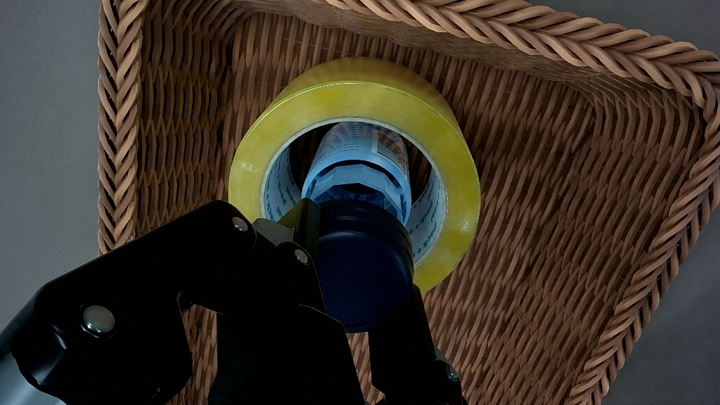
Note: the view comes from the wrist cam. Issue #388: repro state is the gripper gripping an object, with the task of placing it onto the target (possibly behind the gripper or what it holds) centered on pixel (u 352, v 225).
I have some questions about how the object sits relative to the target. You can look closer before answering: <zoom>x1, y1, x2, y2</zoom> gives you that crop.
<zoom>260, 150, 450, 340</zoom>
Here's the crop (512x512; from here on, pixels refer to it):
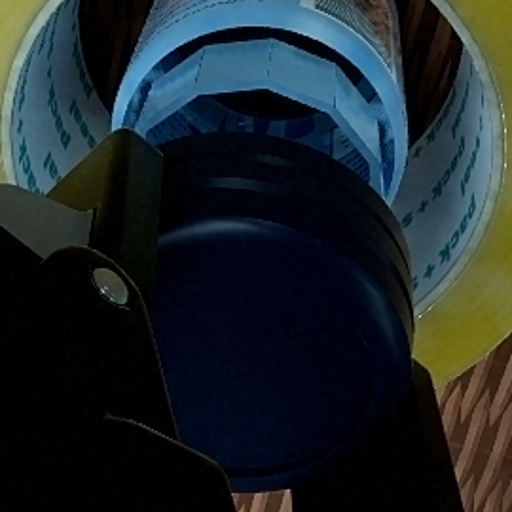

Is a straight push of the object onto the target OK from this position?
No. Tilt the object's rear end 7.7° nearer to the camera, pivoting on its leading end. Then push it straight on.
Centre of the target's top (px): x=249, y=203
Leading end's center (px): x=241, y=271
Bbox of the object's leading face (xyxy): [73, 128, 412, 397]
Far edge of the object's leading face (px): x=222, y=395
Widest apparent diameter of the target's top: 269 px
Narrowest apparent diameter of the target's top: 235 px
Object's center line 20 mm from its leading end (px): x=225, y=373
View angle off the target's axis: 27.9°
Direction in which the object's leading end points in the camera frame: [0.08, -0.54, 0.84]
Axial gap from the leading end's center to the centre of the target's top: 19 mm
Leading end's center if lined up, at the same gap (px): x=239, y=270
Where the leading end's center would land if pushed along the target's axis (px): x=251, y=204
